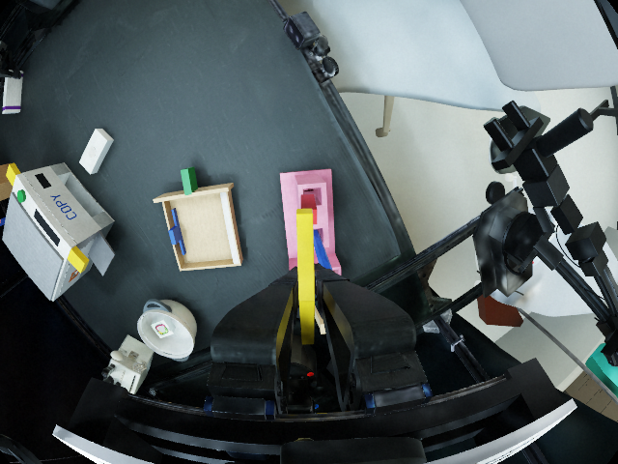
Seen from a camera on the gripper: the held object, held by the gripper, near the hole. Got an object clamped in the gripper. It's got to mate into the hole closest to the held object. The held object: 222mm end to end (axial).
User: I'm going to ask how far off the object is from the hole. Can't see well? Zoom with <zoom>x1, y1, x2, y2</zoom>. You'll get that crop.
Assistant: <zoom>260, 150, 360, 250</zoom>
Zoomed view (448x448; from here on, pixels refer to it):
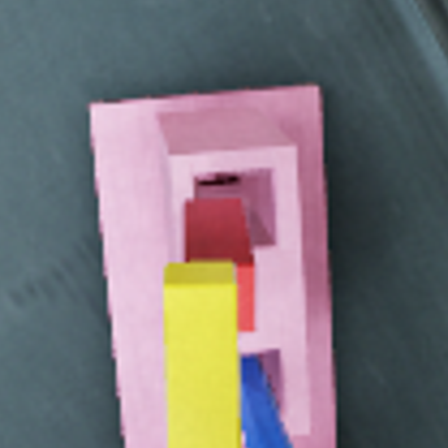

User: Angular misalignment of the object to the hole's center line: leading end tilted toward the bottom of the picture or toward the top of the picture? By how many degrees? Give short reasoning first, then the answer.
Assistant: Leading end at (212, 227)
50 mm back along its center line: (218, 285)
If it were straight, that would be at (233, 279)
The difference has a component of 5.7 px toward the bottom of the picture
At about 4.48 px/mm, that's 5.7 / 4.48 = 1.3 mm
Its tail end leans asin(1.3 / 50) = 1° that way, so its leading end points toward the top of the picture
=> 1 degree up

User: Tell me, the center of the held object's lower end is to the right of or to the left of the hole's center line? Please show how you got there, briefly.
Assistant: Leading end at (212, 227), hole at (237, 212)
Gap along the axis ≈ 15.1 mm
Pushed straight in, it lands at (208, 214)
Its miss has a component of 29.4 px to the left
Scale that way ≈ 3.71 px/mm
Offset = 29.4 / 3.71 = 7.9 mm
=> left

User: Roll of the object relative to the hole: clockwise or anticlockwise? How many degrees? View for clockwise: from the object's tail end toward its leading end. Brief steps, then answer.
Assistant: Across its leading end, its midline runs from (183, 227) to (242, 226)
Matched to the hole, that would run from (183, 229) to (242, 224)
So it's rolled about 3° clockwise
=> 3 degrees clockwise

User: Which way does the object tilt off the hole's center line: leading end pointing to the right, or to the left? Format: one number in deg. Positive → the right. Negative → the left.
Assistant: 4

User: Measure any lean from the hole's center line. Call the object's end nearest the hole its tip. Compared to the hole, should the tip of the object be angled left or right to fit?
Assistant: Left.

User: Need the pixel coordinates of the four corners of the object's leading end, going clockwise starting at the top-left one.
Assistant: (182, 199), (241, 198), (242, 254), (184, 256)

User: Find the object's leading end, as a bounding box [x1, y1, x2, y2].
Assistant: [182, 198, 242, 256]

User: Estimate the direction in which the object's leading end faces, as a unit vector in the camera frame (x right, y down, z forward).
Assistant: [-0.03, -0.37, 0.93]
